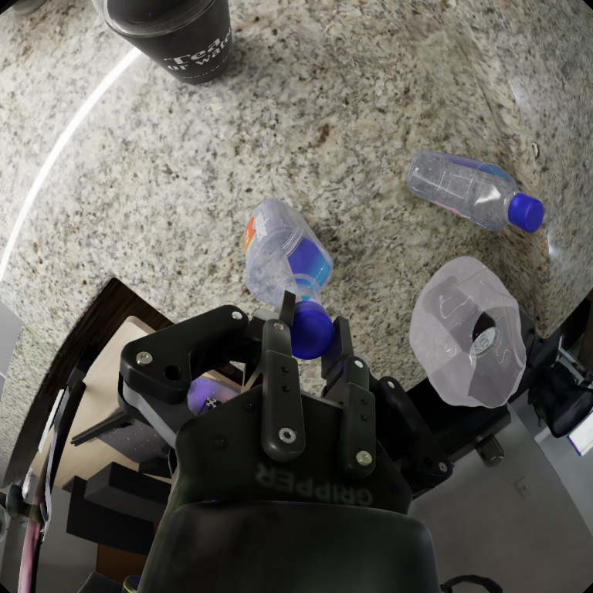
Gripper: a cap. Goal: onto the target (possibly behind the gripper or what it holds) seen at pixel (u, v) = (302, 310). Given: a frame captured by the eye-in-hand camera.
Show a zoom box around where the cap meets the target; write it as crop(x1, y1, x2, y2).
crop(250, 270, 360, 380)
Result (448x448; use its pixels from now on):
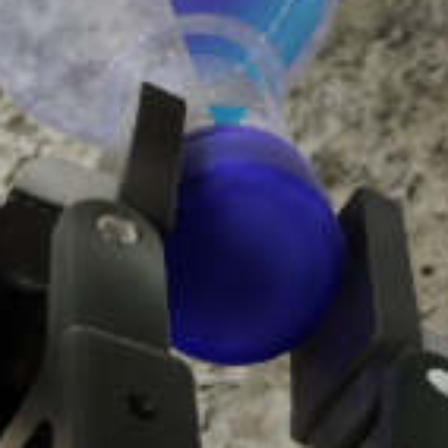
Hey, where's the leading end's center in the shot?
(225, 221)
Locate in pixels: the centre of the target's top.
(214, 164)
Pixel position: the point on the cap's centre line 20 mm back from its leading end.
(238, 270)
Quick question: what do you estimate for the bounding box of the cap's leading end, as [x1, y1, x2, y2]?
[124, 123, 326, 313]
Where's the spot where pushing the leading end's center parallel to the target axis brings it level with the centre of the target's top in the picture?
(212, 181)
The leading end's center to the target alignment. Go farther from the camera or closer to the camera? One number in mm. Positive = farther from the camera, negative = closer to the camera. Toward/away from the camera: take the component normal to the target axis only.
-3
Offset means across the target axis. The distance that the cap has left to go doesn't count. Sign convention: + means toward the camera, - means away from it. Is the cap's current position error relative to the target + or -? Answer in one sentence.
The error is -.
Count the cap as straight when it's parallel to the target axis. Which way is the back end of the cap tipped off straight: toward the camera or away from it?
The back end is tipped toward the camera.
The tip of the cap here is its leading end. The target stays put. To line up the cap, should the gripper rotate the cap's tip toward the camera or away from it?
Rotate the tip 19° toward the camera.
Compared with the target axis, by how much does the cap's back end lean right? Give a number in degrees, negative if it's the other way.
-1
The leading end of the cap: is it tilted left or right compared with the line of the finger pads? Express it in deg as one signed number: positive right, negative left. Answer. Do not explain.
0
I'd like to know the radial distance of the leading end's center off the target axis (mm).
3 mm
